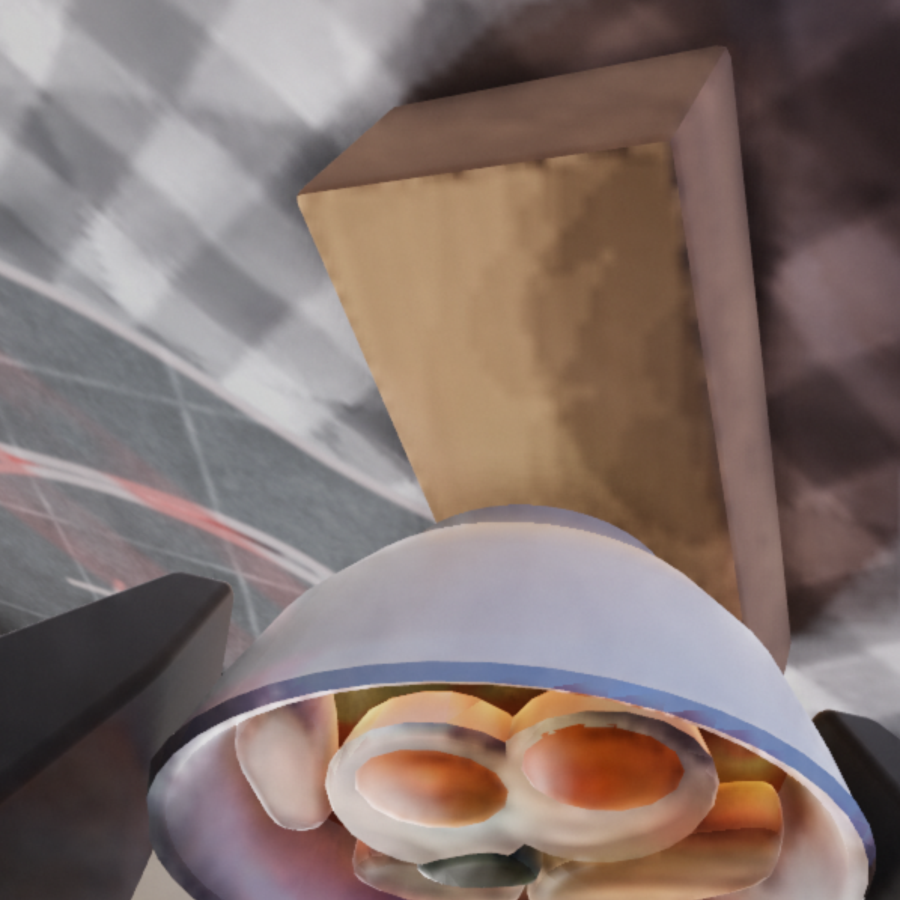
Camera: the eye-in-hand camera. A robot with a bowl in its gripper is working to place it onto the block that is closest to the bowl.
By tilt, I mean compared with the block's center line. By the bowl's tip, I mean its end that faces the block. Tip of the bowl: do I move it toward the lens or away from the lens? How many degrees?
Toward the lens, 6.4°

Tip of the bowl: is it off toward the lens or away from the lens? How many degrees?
Away from the lens, 6.4°

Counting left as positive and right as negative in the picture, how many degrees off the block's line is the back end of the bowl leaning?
-15.6°

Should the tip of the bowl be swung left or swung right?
It should be swung right.

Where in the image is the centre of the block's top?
(570, 528)

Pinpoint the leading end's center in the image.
(533, 601)

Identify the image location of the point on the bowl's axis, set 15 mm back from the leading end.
(513, 794)

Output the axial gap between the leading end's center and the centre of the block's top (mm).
7.5

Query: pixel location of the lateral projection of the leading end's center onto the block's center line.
(536, 601)
